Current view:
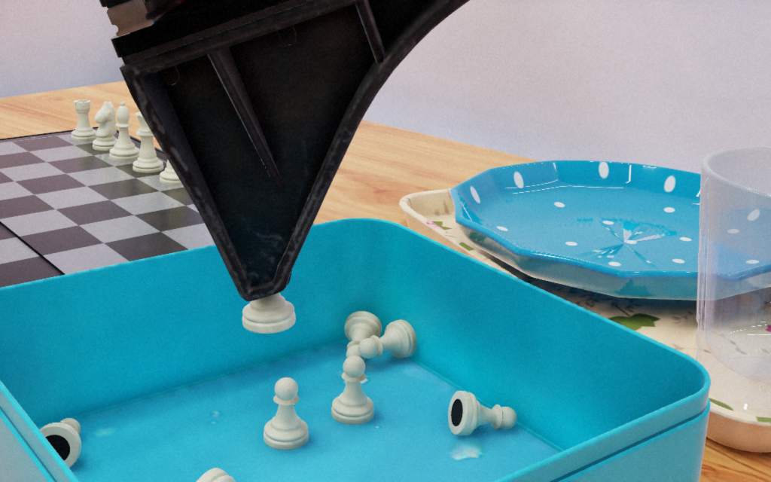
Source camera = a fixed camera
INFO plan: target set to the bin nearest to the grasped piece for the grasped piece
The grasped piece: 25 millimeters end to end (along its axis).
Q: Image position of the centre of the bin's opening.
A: [315, 337]
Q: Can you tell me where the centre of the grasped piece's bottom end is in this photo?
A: [269, 323]
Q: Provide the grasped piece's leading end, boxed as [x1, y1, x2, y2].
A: [242, 312, 295, 334]
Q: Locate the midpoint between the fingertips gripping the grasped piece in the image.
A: [294, 274]
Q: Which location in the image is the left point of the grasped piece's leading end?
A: [242, 324]
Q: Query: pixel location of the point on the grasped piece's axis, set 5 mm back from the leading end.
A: [268, 308]
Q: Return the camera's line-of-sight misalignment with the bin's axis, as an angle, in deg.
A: 64
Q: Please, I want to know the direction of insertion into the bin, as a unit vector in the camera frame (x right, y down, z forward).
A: [-0.04, 0.94, 0.34]
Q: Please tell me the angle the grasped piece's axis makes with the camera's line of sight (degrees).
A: 66
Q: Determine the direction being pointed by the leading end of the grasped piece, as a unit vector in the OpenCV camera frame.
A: [0.02, 0.94, 0.33]
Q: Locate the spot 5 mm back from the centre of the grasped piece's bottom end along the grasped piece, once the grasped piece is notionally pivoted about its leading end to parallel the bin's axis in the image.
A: [269, 308]
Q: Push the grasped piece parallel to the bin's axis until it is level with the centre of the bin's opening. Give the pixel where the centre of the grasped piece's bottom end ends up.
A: [269, 338]
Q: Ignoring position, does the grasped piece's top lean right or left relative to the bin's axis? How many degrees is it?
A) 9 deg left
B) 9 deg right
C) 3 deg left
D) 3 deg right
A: C
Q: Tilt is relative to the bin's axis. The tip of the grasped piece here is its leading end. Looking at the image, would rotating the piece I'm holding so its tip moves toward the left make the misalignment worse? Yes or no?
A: No
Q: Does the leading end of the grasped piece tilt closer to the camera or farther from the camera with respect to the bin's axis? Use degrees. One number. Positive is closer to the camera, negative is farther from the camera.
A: 1
